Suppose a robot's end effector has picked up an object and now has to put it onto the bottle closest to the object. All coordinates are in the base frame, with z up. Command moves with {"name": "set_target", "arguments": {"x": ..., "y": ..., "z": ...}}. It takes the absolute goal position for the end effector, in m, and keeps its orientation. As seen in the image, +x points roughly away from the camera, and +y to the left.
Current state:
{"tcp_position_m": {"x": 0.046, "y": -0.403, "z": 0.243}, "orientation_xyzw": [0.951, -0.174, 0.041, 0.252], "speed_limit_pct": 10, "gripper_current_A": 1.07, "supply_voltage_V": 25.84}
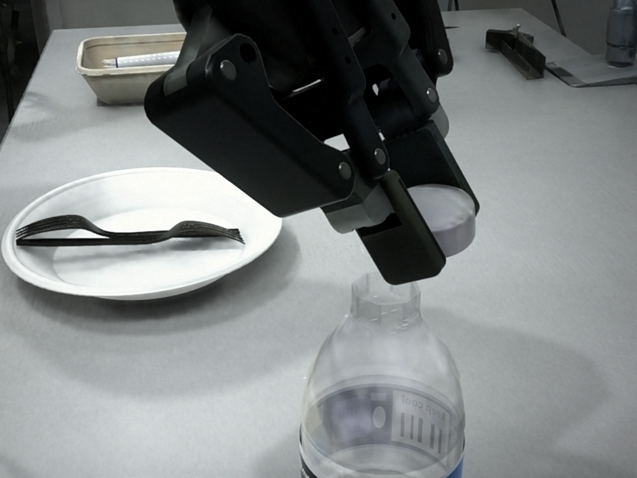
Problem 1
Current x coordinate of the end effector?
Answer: 0.046 m

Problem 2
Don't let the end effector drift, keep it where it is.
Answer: {"name": "set_target", "arguments": {"x": 0.046, "y": -0.403, "z": 0.243}}

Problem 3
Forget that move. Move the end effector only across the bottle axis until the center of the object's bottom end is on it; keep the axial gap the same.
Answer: {"name": "set_target", "arguments": {"x": 0.042, "y": -0.388, "z": 0.243}}
